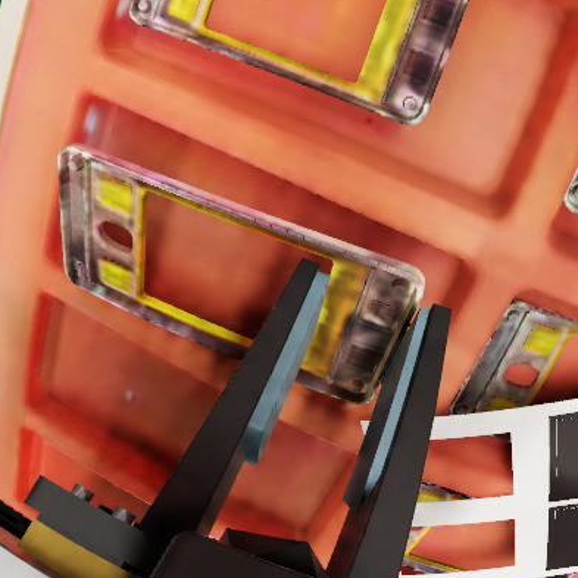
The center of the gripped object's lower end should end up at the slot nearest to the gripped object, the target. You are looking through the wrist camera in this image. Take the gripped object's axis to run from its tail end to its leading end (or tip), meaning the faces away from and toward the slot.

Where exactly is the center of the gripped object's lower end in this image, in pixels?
[220, 274]

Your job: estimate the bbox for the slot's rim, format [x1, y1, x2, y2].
[45, 87, 487, 437]

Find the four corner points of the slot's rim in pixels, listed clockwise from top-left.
[86, 87], [487, 266], [387, 437], [45, 263]

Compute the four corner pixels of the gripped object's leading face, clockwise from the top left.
[67, 134], [432, 267], [371, 396], [73, 272]

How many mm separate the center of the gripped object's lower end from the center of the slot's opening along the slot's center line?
19.7 mm

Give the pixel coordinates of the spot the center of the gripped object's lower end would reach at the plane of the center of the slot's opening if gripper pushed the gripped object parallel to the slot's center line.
[245, 249]

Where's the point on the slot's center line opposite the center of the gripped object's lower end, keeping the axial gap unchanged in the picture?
[210, 298]

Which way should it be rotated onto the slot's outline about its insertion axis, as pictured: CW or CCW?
CW

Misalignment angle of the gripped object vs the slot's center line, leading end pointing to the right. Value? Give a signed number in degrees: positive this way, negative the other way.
4.8

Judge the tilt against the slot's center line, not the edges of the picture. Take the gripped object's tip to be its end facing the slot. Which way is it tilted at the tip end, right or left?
right

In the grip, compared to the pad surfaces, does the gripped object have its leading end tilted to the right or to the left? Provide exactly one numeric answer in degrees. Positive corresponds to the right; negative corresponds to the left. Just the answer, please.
0.0

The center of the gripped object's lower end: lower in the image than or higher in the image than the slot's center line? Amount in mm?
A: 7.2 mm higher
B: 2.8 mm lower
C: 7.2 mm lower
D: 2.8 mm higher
A

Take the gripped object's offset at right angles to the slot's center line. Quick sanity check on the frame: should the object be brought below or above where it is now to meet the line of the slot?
Below

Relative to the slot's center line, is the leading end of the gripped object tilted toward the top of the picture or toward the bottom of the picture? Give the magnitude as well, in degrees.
up, 15.3 deg
